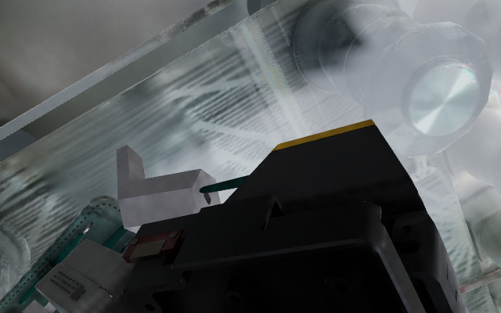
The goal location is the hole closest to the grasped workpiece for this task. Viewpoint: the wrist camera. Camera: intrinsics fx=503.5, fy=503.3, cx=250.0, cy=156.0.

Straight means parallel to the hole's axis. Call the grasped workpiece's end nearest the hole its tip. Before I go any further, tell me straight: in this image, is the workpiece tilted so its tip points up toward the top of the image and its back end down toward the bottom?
No
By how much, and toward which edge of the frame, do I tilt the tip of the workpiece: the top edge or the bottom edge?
2° toward the top edge
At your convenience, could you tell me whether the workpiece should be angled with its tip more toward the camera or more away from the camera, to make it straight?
Toward
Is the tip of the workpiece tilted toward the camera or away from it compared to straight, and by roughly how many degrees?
Away from the camera, 9°
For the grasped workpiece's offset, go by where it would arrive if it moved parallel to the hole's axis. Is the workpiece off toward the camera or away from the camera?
toward the camera
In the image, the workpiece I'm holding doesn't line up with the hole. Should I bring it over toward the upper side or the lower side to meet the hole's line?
lower
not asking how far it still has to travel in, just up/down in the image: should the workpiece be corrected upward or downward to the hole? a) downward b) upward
a
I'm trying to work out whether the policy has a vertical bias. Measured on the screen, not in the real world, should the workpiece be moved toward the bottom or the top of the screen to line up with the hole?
Bottom
